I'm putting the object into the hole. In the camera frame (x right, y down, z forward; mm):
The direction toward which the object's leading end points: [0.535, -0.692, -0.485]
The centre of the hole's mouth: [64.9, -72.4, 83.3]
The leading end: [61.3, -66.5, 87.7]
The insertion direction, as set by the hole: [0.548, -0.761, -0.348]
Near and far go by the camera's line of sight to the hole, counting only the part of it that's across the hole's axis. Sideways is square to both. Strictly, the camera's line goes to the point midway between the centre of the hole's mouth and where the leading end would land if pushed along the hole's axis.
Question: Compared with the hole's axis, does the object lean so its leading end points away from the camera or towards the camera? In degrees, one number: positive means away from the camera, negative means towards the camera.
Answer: -8.5

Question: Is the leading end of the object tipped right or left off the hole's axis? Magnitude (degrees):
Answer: 2.5° right

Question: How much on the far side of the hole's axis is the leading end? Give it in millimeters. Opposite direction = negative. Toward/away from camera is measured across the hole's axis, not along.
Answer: 1.8
